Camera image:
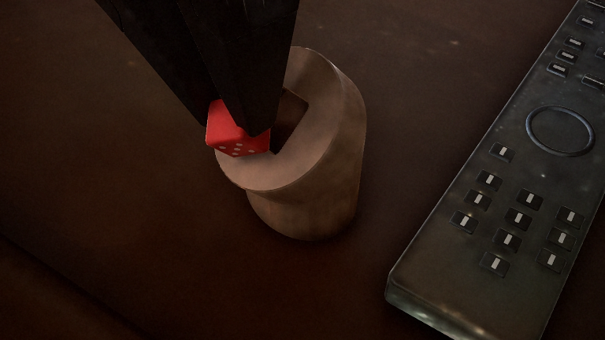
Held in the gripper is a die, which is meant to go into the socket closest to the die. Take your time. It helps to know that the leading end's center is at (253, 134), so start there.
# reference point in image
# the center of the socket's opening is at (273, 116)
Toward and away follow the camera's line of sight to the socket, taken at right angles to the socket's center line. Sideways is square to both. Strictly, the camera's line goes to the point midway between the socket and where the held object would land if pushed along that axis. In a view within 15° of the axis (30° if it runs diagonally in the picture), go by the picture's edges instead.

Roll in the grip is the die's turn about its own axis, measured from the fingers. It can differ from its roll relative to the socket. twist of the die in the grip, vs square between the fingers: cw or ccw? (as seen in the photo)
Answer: ccw

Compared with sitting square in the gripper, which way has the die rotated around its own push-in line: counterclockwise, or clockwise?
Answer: It has rotated counterclockwise, by 19 degrees.

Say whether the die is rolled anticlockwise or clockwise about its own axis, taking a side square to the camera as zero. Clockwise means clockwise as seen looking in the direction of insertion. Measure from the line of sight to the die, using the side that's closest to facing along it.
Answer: Anticlockwise

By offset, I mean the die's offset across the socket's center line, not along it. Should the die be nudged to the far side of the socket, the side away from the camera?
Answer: No

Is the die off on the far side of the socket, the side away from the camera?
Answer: Yes

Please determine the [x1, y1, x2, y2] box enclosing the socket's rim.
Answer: [237, 77, 311, 157]

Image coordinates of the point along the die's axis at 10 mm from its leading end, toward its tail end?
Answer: (233, 123)

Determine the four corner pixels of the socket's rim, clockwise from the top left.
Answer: (271, 77), (311, 103), (275, 157), (237, 129)

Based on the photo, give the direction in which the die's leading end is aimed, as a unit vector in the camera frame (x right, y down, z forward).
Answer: [0.52, 0.28, 0.81]

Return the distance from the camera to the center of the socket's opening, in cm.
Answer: 18.7 cm

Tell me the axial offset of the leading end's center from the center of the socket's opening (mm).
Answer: 1

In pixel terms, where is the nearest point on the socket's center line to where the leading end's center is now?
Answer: (272, 115)

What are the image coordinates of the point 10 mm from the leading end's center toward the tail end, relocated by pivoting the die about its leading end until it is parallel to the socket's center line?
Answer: (233, 123)

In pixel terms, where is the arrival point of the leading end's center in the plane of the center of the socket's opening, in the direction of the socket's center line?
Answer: (254, 135)

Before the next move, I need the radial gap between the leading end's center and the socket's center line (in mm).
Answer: 8
